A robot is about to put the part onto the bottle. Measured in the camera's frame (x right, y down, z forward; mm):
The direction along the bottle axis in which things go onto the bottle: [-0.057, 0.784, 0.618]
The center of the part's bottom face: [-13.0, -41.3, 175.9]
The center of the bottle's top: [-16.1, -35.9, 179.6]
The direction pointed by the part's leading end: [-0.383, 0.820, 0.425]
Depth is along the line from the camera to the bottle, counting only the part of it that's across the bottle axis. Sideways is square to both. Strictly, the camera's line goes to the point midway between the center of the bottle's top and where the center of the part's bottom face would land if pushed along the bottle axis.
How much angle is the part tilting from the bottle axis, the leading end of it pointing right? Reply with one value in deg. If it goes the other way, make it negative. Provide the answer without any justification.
-20
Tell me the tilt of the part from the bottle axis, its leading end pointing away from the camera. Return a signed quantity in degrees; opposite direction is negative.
-9
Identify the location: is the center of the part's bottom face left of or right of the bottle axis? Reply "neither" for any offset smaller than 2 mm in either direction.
right
